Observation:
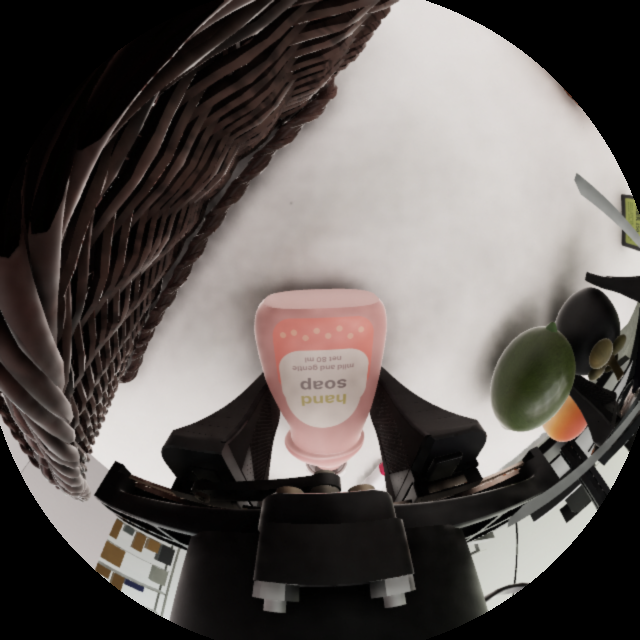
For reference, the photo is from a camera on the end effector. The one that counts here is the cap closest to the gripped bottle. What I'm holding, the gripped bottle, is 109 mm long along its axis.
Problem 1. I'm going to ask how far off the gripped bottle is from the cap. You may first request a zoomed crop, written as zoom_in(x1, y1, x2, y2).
zoom_in(270, 380, 400, 510)
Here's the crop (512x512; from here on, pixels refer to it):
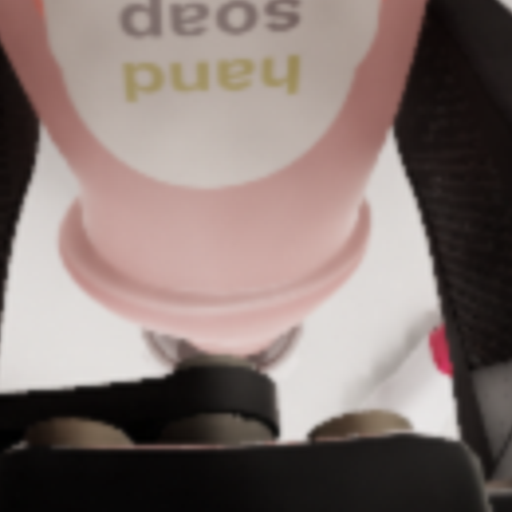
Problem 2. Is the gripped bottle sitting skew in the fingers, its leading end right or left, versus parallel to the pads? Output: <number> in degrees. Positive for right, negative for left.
-1
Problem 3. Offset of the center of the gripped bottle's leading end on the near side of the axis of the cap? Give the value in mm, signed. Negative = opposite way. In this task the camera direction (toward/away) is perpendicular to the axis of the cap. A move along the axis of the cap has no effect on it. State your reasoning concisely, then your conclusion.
Leading end at (231, 310), cap at (222, 315)
Gap along the axis ≈ 3.4 mm
Pushed straight in, it lands at (231, 321)
Its miss has a component of 6.0 px to the near side
Scale that way ≈ 4.59 px/mm
Offset = 6.0 / 4.59 = 1.3 mm
Answer: 1.3
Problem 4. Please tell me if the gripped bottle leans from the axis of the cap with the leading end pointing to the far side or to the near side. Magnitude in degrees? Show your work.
If it were straight, the gripped bottle would be seen about 34° from end-on
It's seen about 33° from end-on
Its tail end leans 34 - 33 = 1° to the near side, so its leading end points to the far side
Answer: far side, 1°
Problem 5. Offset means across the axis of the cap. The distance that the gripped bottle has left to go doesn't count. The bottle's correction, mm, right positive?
-1.6 mm
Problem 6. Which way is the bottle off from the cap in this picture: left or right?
right
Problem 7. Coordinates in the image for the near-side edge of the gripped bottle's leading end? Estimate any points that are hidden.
(231, 356)
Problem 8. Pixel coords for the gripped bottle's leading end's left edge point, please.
(175, 310)
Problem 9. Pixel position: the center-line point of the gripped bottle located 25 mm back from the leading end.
(232, 223)
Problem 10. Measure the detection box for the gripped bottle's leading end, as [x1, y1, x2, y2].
[175, 267, 287, 356]
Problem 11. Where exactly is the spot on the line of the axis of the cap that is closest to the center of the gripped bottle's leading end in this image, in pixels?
(222, 304)
